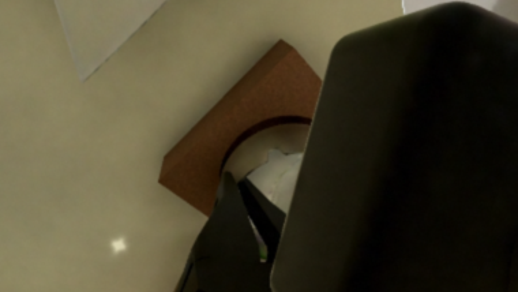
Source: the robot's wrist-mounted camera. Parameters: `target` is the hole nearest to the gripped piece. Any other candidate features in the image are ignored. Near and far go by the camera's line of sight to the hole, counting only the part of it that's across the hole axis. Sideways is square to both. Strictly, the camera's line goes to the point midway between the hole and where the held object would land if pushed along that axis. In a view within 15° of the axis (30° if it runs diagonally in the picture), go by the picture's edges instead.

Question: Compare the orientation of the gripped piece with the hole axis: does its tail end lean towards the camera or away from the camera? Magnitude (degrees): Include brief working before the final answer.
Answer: Leading end at [284, 180]
10 mm back along its center line: [288, 190]
If it were straight, that would be at [288, 188]
The difference has a component of 1.2 px away from the camera
At about 1.35 px/mm, that's 1.2 / 1.35 = 0.9 mm
Its tail end leans asin(0.9 / 10) = 5° that way, so its leading end points towards the camera
Answer: 5 degrees away

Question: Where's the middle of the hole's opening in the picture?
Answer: [283, 175]

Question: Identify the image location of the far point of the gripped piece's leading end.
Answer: [301, 221]

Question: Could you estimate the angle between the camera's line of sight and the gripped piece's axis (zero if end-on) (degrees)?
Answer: 40

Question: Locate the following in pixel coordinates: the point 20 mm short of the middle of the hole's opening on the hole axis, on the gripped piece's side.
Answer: [290, 193]

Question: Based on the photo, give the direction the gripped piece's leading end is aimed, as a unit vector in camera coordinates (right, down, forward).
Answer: [-0.14, -0.55, 0.83]

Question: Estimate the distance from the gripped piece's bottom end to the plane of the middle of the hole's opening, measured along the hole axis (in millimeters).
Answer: 5.3

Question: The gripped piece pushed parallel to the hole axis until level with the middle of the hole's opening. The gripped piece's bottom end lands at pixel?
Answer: [282, 175]

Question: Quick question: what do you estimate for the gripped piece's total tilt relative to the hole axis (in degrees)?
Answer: 5
